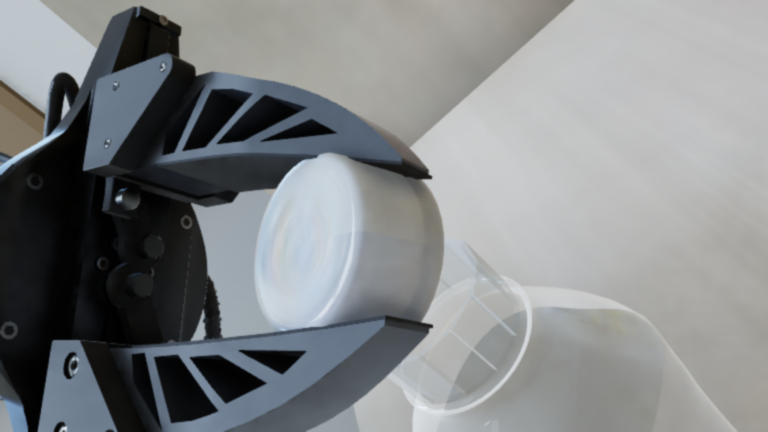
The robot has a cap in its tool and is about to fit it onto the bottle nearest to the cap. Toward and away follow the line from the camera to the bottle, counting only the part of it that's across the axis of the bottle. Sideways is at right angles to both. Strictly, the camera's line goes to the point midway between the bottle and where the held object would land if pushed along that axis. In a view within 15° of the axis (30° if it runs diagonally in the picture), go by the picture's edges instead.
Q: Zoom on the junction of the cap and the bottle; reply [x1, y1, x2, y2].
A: [200, 82, 550, 432]
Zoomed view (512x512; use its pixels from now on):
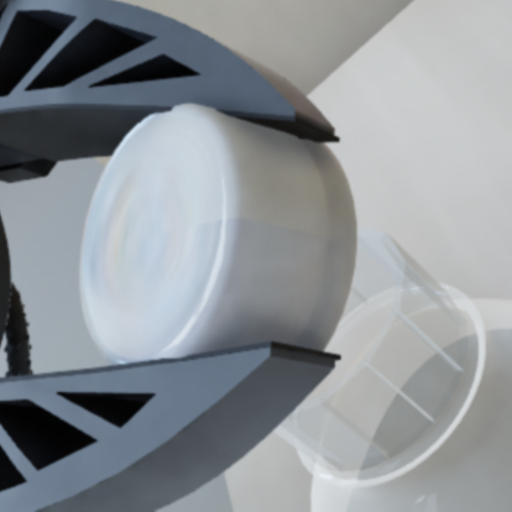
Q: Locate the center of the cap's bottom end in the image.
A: [263, 261]
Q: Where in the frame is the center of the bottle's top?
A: [312, 317]
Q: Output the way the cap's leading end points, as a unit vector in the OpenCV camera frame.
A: [0.76, 0.20, 0.62]
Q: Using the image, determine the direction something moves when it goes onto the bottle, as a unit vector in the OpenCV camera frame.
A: [0.64, 0.60, 0.48]
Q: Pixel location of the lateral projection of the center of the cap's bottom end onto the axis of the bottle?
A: [252, 265]
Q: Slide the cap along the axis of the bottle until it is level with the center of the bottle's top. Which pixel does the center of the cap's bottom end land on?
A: [322, 313]
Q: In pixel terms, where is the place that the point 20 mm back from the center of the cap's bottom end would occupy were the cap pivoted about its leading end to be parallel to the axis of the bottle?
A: [171, 180]
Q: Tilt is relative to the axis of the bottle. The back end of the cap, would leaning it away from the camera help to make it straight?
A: Yes
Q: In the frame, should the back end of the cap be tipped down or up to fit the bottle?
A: up
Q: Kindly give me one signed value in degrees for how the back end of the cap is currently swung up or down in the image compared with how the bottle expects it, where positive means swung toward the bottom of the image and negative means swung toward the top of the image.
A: +22°
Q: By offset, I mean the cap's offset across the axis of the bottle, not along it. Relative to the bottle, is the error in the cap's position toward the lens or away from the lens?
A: Toward the lens
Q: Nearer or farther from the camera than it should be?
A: nearer
